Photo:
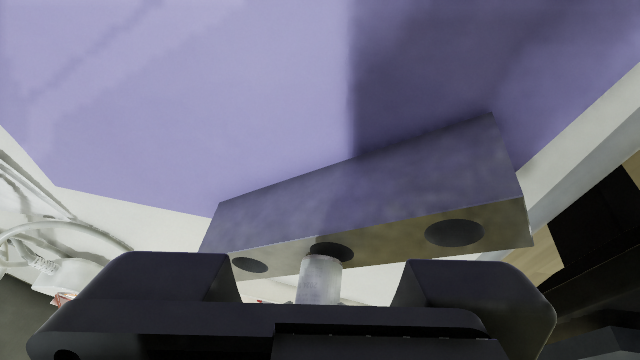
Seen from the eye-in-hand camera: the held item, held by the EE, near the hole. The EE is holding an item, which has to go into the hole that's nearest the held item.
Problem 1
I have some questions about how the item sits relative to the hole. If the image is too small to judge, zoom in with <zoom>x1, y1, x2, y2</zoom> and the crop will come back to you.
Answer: <zoom>270, 220, 370, 320</zoom>
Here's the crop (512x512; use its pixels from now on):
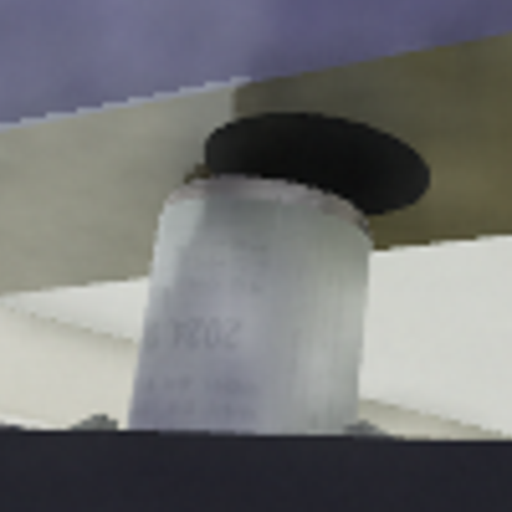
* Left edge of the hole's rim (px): [202, 151]
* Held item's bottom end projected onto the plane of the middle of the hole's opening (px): [271, 192]
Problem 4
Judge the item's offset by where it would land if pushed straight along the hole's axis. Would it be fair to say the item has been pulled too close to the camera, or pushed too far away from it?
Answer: pushed
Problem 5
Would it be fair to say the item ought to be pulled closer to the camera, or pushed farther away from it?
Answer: pulled
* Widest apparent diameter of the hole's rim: 229 px
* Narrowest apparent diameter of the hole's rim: 101 px
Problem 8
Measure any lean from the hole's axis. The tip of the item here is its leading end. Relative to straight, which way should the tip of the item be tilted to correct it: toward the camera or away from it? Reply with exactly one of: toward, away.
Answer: away
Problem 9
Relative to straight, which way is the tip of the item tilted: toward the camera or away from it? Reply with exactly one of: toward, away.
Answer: toward
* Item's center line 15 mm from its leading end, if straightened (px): [250, 339]
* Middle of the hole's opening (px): [315, 167]
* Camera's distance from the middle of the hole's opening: 16.8 cm
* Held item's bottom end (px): [268, 207]
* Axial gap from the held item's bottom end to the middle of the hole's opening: 2 mm
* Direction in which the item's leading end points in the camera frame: [0.13, -0.83, 0.54]
